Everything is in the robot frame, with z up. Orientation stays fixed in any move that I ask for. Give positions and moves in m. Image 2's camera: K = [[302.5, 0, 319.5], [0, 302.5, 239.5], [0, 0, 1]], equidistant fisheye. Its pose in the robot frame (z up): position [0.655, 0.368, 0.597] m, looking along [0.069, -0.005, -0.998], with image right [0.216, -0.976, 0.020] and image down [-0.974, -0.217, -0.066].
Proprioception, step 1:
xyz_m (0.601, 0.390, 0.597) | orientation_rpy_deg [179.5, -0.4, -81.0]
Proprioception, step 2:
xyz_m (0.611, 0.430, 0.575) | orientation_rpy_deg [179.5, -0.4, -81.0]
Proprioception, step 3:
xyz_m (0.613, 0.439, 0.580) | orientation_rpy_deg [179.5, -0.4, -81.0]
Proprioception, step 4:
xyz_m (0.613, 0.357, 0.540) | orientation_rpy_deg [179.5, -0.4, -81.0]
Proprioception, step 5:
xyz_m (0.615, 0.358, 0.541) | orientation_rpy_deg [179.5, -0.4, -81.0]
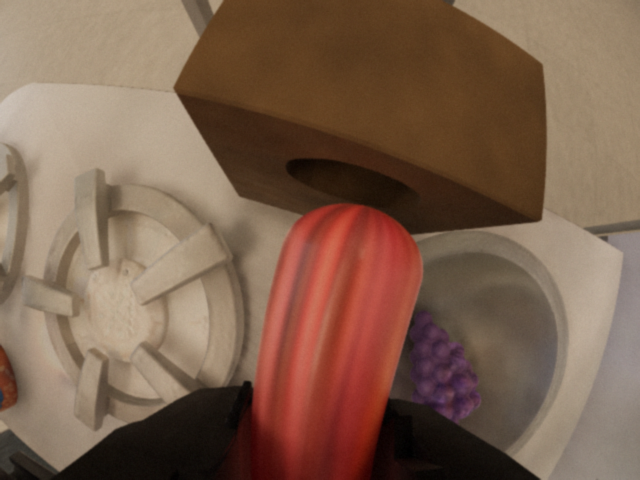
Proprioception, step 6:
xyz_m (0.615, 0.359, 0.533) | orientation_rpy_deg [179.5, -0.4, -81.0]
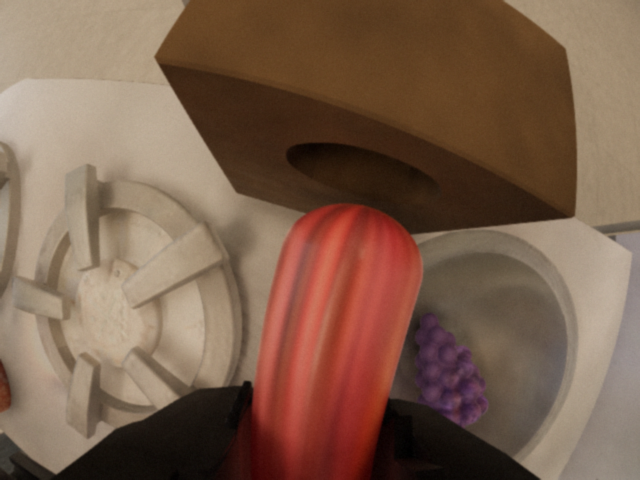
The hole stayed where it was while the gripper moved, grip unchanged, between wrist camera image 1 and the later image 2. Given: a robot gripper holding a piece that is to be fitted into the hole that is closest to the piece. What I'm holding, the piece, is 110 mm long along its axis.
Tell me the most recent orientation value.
[179.5, -0.4, -81.0]
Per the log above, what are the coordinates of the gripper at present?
(0.615, 0.359, 0.533)
